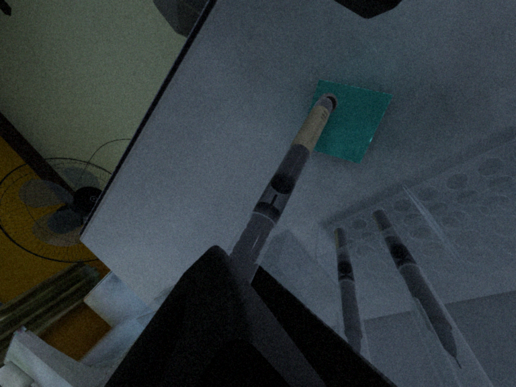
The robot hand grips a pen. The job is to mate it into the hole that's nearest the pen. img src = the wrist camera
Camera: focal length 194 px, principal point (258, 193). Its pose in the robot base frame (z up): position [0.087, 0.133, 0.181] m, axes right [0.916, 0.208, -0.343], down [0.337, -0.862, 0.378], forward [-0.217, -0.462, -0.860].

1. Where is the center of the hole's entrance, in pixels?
(326, 104)

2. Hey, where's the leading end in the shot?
(324, 104)

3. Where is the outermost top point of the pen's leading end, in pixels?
(324, 96)

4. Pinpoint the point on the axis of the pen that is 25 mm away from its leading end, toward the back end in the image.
(311, 129)

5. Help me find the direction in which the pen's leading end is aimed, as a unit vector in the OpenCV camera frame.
[0.44, -0.73, 0.52]

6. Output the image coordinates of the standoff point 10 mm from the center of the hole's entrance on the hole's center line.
(326, 103)

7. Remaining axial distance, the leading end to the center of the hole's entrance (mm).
Hard to tell when looking along the axis: about 3 to 17 mm. A look from the side would settle it.

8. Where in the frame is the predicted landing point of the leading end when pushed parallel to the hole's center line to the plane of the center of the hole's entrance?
(325, 104)

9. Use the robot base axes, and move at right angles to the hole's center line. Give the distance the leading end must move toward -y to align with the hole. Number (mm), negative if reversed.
-0.5

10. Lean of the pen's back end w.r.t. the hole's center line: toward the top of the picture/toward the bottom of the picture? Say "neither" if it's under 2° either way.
down

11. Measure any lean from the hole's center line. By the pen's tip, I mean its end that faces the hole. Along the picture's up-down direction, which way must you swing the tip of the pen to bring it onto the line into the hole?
Downward

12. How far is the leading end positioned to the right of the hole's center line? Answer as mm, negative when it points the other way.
-0.6

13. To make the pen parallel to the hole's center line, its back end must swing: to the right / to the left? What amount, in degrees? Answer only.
right, 9°

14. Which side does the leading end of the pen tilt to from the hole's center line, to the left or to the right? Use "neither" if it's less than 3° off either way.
right

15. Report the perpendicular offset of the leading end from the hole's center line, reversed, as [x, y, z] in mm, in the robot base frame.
[0.5, 0.5, 0.0]

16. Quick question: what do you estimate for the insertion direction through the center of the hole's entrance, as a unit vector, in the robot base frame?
[0.00, 0.00, -1.00]

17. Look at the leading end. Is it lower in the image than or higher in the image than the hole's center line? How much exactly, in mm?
lower, 0.4 mm

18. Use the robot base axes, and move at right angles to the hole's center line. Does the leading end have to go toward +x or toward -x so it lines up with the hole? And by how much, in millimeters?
+x, 0.5 mm
